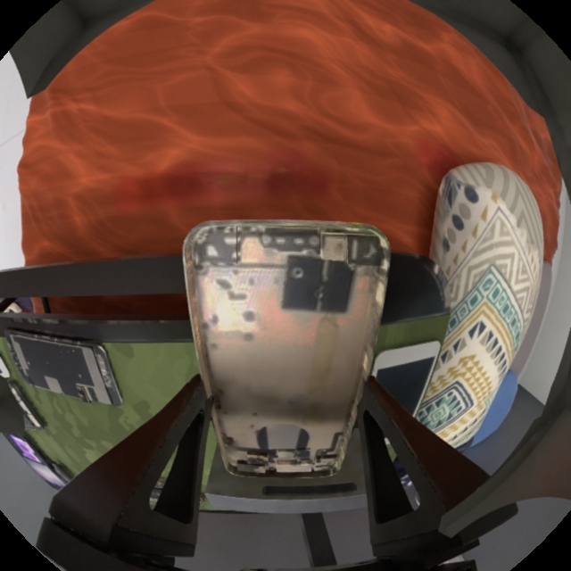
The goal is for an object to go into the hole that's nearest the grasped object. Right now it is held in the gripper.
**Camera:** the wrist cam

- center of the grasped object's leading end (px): [282, 474]
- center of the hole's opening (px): [310, 490]
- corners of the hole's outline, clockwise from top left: [262, 485], [355, 482], [357, 490], [261, 494]
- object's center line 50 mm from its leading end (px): [283, 426]
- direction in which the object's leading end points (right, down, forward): [-0.02, 0.94, 0.33]
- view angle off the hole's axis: 25.2 degrees
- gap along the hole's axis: 32.9 mm
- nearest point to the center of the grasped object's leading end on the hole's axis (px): [314, 469]
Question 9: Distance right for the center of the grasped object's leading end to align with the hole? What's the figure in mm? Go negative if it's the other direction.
+18.5
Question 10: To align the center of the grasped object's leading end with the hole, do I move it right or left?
right
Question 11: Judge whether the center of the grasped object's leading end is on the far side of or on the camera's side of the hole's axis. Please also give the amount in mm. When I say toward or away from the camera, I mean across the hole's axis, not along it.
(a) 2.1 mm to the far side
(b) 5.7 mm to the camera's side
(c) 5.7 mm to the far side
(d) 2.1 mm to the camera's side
b
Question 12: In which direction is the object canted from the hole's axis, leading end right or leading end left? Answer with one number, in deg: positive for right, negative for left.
-0.6
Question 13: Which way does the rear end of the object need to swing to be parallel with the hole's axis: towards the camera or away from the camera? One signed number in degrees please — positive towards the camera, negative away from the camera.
-0.9
